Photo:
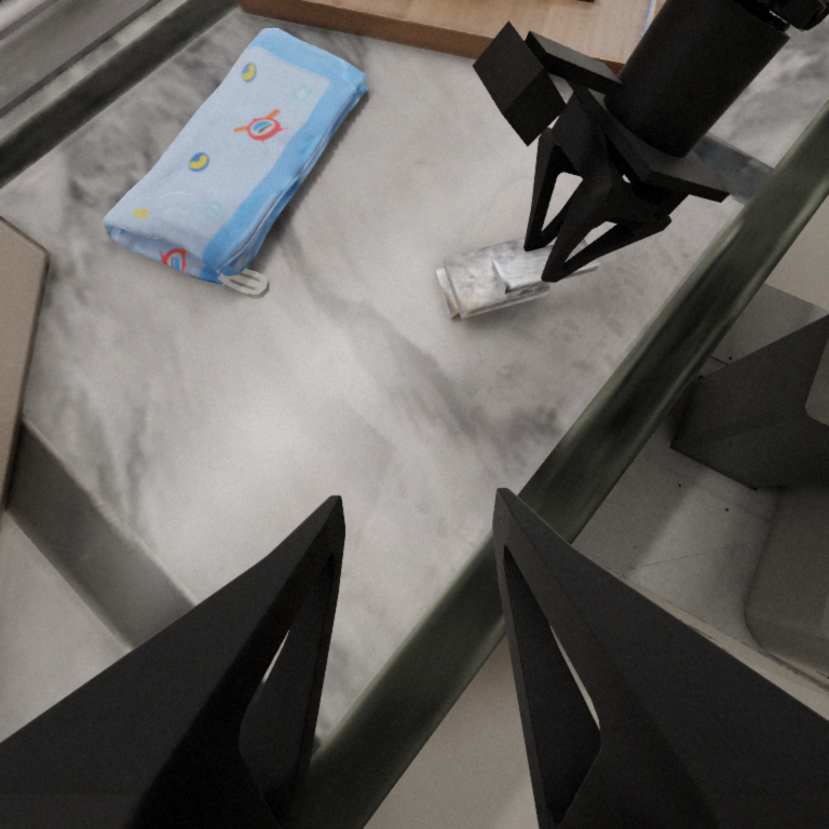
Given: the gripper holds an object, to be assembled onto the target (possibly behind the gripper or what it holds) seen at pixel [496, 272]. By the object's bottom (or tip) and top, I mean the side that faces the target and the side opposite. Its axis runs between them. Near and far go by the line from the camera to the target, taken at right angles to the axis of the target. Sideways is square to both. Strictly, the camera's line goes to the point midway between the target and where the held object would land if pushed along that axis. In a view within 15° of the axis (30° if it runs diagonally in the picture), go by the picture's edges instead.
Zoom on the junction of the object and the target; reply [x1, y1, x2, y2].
[430, 60, 740, 370]
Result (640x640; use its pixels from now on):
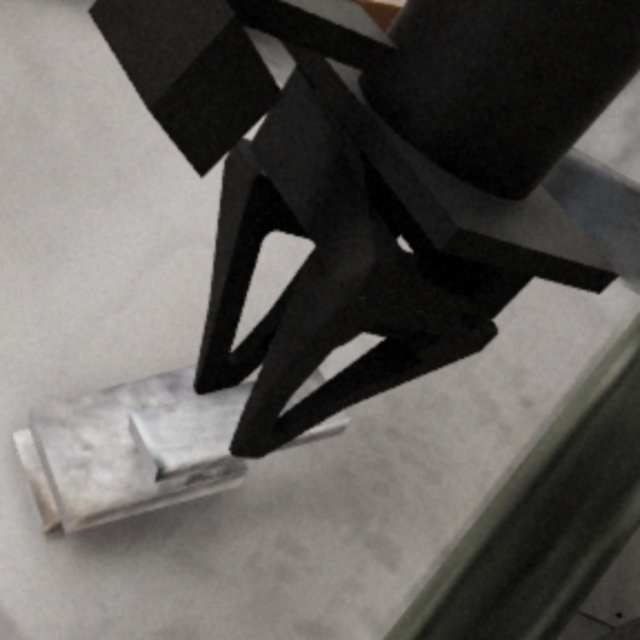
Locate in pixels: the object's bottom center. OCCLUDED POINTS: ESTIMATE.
[233, 431]
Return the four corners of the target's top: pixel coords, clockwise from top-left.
[28, 407], [204, 361], [249, 469], [67, 519]
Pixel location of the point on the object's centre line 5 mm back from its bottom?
[236, 421]
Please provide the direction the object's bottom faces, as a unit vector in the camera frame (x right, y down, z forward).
[0.07, 0.42, 0.91]
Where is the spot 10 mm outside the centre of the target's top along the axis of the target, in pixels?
[142, 422]
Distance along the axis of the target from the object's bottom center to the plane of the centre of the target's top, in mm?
10.7 mm
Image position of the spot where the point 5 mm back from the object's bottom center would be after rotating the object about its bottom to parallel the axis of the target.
[237, 423]
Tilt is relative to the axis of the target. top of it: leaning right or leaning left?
left
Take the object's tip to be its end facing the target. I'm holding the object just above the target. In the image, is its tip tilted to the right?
Yes
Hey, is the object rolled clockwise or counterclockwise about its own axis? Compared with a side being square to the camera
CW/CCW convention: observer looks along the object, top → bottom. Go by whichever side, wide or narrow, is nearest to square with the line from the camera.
Counterclockwise
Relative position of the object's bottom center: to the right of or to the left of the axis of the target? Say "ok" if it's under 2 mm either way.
Right
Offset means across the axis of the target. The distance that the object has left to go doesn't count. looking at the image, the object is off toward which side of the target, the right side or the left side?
the right side
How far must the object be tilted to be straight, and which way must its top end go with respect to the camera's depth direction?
8.4 degrees, top end toward the camera
